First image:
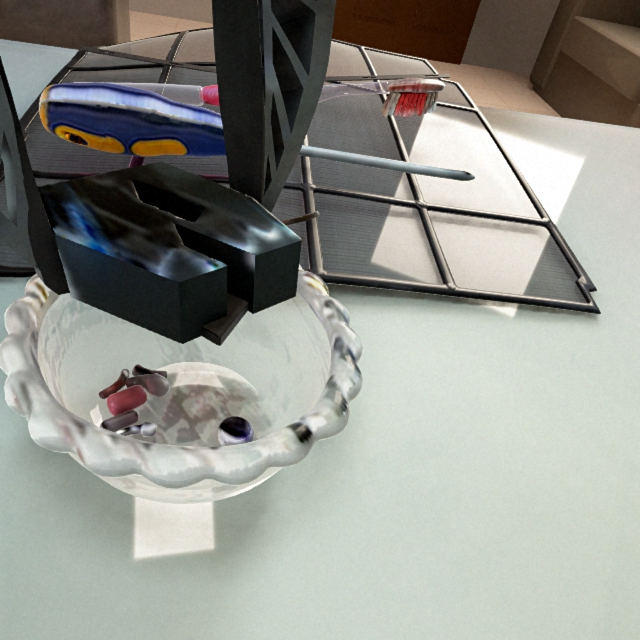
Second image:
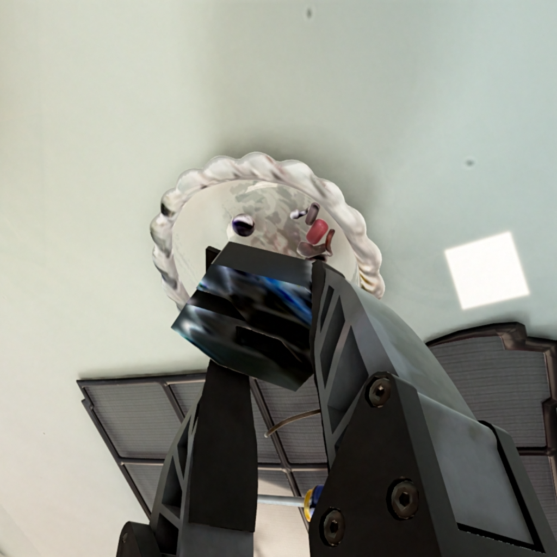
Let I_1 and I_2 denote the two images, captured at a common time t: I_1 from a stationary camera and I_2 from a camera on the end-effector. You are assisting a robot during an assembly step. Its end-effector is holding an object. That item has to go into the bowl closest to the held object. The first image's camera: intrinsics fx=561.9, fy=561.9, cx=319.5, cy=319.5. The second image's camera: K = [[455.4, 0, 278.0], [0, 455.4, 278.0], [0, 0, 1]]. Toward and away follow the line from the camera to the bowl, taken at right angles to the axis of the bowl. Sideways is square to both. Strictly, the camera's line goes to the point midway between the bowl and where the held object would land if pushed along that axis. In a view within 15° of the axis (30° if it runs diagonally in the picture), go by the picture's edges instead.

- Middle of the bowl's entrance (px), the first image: [193, 323]
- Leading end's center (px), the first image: [170, 273]
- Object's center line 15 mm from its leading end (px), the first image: [169, 220]
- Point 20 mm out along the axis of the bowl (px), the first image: [196, 259]
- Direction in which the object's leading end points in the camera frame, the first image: [-0.16, 0.76, 0.63]
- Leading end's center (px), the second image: [268, 301]
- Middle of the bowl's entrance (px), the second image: [258, 277]
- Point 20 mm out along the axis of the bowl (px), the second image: [239, 305]
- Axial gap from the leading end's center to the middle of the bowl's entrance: 12 mm
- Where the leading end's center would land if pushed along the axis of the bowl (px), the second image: [278, 285]
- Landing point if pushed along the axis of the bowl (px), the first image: [170, 309]
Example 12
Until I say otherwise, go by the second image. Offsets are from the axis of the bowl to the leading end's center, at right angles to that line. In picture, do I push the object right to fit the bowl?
No
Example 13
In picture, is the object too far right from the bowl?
Yes
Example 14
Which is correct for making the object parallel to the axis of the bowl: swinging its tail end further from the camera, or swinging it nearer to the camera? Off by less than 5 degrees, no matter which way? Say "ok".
ok
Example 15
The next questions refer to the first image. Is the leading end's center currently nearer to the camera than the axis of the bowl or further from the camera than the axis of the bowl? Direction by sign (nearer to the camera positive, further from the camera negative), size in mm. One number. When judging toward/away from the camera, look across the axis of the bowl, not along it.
-5
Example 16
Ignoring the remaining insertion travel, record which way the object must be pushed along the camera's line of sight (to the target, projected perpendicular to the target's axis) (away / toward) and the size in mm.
Toward, 5 mm
